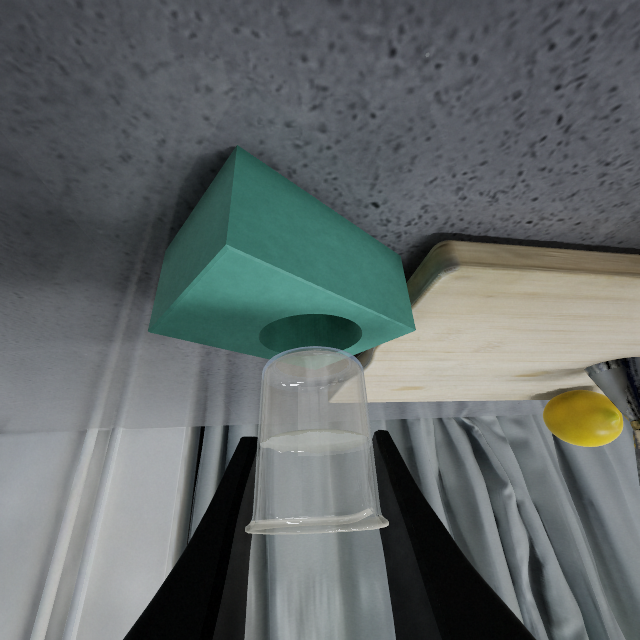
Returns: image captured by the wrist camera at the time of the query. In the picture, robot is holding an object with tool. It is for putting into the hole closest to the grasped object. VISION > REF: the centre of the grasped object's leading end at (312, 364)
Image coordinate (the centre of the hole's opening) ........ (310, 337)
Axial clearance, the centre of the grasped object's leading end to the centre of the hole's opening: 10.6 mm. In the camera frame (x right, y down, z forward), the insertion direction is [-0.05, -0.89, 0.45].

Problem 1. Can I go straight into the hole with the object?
No. Swing the object's tail end 5 degrees farther from the camera, pivoting on its leading end. Move the object 4.8 mm closer to the camera. Then guide it straight in.
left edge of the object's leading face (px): (267, 365)
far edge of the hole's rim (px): (311, 355)
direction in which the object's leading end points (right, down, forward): [-0.04, -0.85, 0.52]
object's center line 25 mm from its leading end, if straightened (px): (315, 422)
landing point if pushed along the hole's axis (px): (311, 342)
